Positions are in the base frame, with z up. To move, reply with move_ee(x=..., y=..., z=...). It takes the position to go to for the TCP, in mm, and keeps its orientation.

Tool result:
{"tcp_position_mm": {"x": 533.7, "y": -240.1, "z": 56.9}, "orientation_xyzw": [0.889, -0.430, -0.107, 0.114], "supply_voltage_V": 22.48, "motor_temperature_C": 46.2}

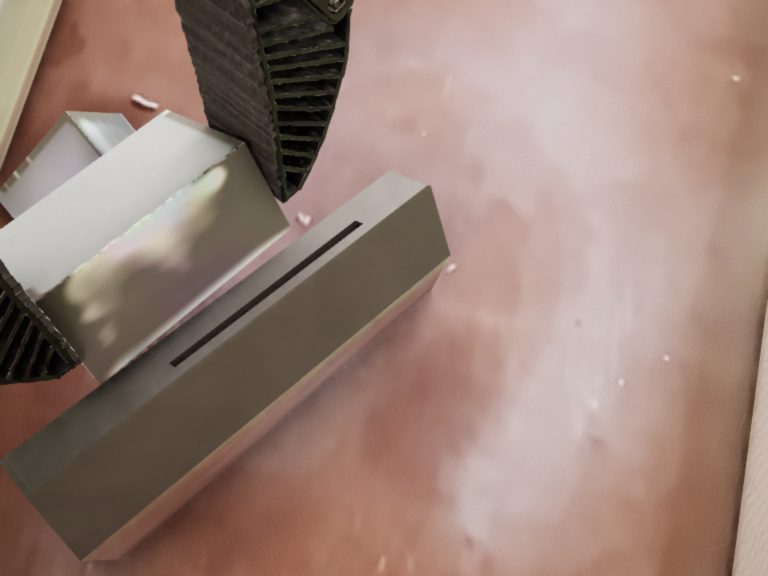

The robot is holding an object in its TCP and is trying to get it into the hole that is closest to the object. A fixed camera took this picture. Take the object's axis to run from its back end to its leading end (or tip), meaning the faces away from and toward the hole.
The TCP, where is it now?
{"x": 533.7, "y": -240.1, "z": 56.9}
